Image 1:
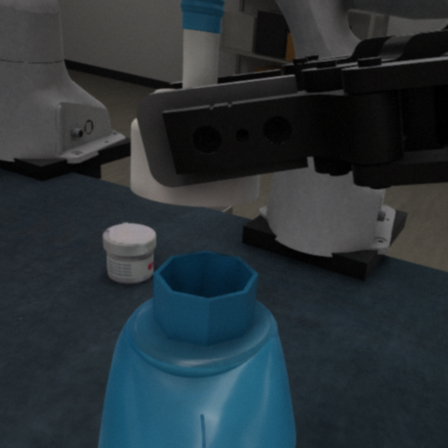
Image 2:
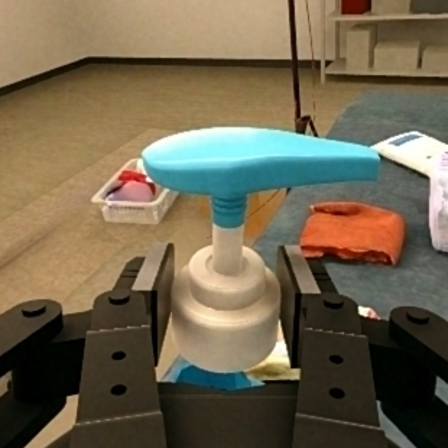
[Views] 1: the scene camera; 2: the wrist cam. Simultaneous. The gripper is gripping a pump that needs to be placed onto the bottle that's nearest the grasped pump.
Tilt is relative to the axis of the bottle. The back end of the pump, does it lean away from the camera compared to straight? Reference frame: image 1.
Yes
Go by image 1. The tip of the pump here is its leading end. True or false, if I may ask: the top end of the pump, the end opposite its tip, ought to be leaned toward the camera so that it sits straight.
True
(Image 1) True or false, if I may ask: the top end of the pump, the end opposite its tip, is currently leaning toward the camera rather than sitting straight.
False
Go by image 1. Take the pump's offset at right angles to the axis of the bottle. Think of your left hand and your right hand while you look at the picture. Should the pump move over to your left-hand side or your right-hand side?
It should move over to the right-hand side.
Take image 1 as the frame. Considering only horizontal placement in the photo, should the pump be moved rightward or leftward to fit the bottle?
It should be moved rightward.
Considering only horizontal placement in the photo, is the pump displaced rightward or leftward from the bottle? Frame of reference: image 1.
It's displaced leftward.
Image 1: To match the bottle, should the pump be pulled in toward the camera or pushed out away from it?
Pulled in
